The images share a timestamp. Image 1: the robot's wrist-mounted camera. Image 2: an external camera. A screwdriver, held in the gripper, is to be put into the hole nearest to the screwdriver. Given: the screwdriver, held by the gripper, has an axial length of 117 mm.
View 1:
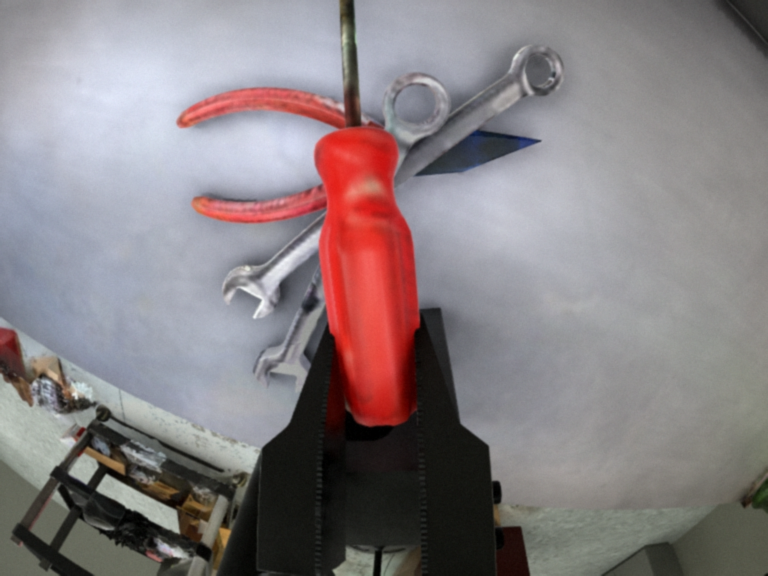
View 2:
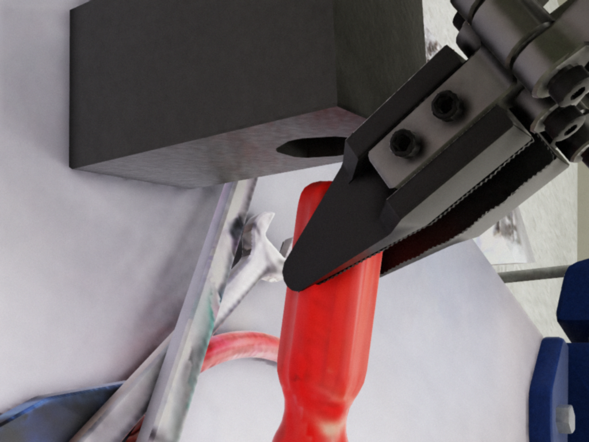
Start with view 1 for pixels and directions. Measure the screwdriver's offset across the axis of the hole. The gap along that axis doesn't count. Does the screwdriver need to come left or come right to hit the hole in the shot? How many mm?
Left, 5.3 mm
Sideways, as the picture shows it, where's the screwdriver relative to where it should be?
Too far right
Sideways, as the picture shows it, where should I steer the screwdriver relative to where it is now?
Further left
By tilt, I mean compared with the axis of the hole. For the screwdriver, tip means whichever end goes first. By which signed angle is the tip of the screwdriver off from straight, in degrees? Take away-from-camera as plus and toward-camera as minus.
-12°
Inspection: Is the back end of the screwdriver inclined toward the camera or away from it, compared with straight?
The back end is inclined 12° away from the camera.
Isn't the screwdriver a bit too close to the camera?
Yes
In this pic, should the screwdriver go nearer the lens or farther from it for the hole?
Farther
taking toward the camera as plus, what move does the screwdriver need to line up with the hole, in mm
-12.9 mm
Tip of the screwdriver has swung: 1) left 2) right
1
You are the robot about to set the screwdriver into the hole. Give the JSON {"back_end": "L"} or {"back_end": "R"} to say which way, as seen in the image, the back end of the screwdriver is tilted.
{"back_end": "R"}
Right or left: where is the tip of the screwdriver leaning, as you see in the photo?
left
